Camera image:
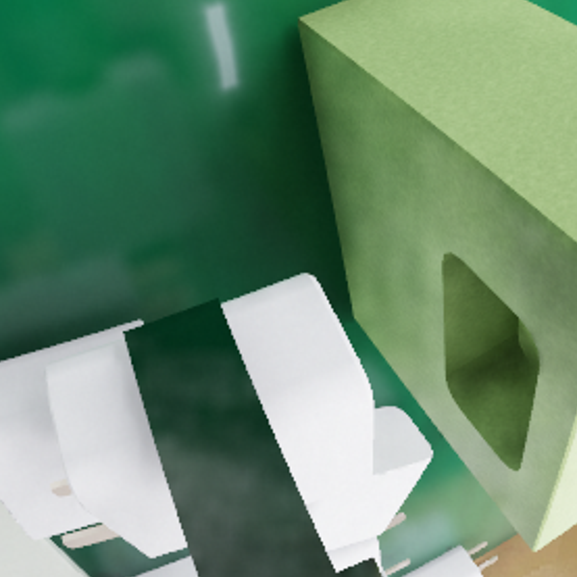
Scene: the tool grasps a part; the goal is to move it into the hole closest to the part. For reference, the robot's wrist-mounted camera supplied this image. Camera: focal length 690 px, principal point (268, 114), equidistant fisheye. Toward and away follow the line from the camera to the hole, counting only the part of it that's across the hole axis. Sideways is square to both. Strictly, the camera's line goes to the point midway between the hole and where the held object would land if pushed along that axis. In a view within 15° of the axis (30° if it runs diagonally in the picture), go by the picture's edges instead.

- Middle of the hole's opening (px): (484, 372)
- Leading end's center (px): (344, 384)
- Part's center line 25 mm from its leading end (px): (222, 432)
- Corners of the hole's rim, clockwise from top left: (440, 238), (543, 342), (517, 481), (445, 391)
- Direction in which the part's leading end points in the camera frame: [0.93, -0.32, 0.18]

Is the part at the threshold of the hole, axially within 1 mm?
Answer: No
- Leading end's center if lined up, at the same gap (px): (376, 434)
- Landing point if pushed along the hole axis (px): (450, 327)
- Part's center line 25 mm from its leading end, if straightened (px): (226, 441)

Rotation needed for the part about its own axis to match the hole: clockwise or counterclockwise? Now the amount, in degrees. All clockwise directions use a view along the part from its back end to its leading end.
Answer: 9 degrees counterclockwise

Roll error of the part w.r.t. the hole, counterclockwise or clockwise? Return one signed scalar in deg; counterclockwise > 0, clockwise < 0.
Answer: -9

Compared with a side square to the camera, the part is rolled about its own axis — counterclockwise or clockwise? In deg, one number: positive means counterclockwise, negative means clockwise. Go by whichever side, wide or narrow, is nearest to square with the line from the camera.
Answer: 24

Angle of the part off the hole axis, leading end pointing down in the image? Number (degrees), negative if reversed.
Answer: 5

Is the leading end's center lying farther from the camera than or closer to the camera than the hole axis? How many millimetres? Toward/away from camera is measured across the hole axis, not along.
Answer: 4 mm farther

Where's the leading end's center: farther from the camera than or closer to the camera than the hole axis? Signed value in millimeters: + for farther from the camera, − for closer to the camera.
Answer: 4

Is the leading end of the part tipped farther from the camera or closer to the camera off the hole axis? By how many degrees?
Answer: 1 degree closer

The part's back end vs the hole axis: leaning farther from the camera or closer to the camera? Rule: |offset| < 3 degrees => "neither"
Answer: neither
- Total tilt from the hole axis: 5 degrees
